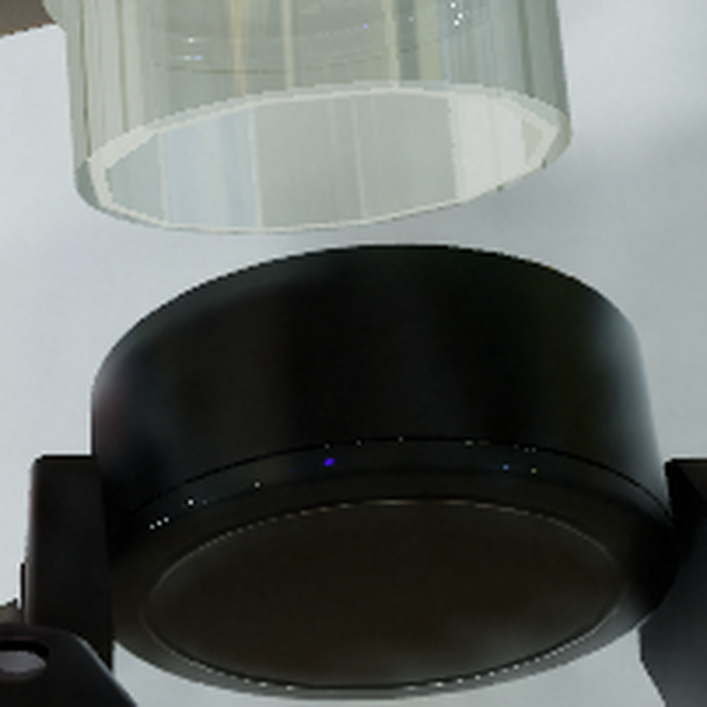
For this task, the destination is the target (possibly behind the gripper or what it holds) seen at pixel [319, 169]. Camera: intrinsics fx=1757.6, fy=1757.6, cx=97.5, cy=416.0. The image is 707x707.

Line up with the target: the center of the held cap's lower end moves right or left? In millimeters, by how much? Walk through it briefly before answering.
Leading end at (362, 399), target at (319, 169)
Gap along the axis ≈ 24.7 mm
Pushed straight on, it lands at (340, 161)
Its miss has a component of 21.9 px right
Scale that way ≈ 9.85 px/mm
Offset = 21.9 / 9.85 = 2.2 mm
Answer: Left, 2.2 mm
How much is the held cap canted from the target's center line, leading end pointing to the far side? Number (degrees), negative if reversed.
21
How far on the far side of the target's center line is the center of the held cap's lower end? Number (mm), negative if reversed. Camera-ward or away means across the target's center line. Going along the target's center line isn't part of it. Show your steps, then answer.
Leading end at (362, 399), target at (319, 169)
Gap along the axis ≈ 24.7 mm
Pushed straight on, it lands at (340, 161)
Its miss has a component of 5.9 px to the near side
Scale that way ≈ 2.84 px/mm
Offset = 5.9 / 2.84 = 2.1 mm
Answer: -2.1
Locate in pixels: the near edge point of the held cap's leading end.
(350, 243)
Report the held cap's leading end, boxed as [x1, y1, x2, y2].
[90, 241, 644, 519]
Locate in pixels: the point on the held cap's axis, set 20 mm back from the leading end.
(378, 583)
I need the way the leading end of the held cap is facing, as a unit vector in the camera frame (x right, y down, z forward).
[0.00, -0.87, 0.49]
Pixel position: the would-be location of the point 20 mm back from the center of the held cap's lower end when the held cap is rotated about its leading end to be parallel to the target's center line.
(380, 600)
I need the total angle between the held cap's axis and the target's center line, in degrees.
21°
